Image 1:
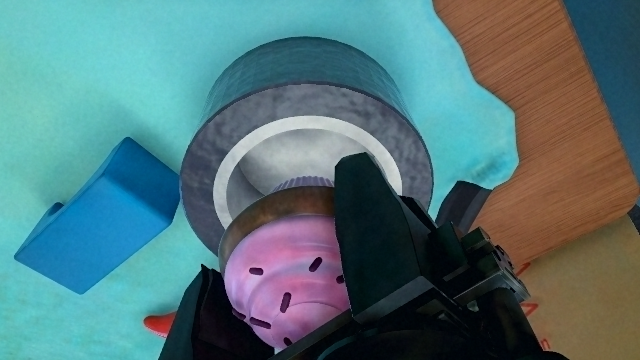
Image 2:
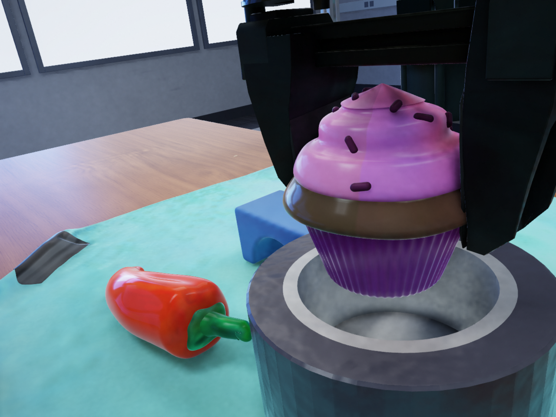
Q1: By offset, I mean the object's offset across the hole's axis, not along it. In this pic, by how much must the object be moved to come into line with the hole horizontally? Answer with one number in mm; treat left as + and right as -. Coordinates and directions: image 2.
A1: -2.6 mm

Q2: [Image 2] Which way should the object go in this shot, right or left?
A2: It should go right.

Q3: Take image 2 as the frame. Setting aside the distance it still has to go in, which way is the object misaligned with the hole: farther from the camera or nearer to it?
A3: Nearer

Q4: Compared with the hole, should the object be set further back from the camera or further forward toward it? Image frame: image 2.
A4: Further back

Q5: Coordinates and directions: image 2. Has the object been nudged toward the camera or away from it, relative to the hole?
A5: Toward it
